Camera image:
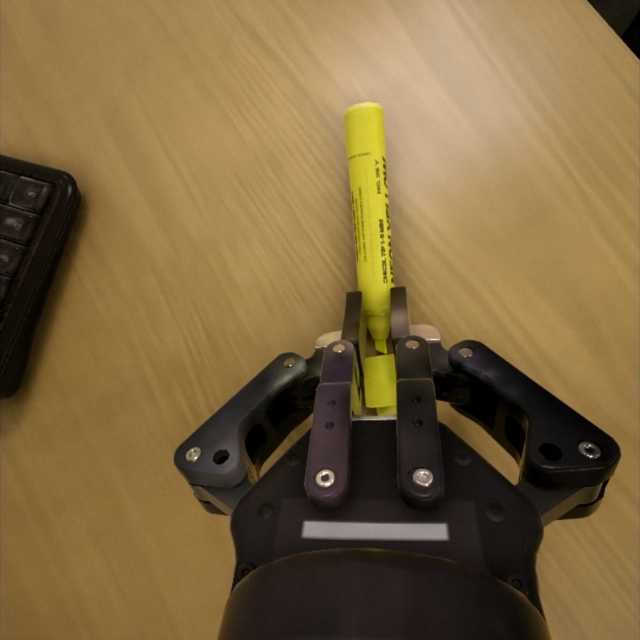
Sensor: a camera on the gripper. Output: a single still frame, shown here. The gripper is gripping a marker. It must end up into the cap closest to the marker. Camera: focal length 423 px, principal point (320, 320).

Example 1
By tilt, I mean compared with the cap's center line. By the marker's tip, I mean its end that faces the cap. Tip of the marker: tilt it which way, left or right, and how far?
5° to the right

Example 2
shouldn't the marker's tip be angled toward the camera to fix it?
yes

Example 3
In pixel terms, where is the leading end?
(383, 353)

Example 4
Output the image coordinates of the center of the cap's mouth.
(378, 356)

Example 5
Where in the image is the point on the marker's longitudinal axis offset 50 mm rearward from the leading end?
(375, 248)

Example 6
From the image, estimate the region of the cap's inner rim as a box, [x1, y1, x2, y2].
[364, 354, 392, 358]

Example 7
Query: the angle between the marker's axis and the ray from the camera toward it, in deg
79 degrees

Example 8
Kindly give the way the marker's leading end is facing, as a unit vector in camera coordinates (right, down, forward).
[0.09, 0.99, 0.11]

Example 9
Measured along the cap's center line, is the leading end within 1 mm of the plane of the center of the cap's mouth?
Yes

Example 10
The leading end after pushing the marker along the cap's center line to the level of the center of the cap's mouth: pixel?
(383, 355)
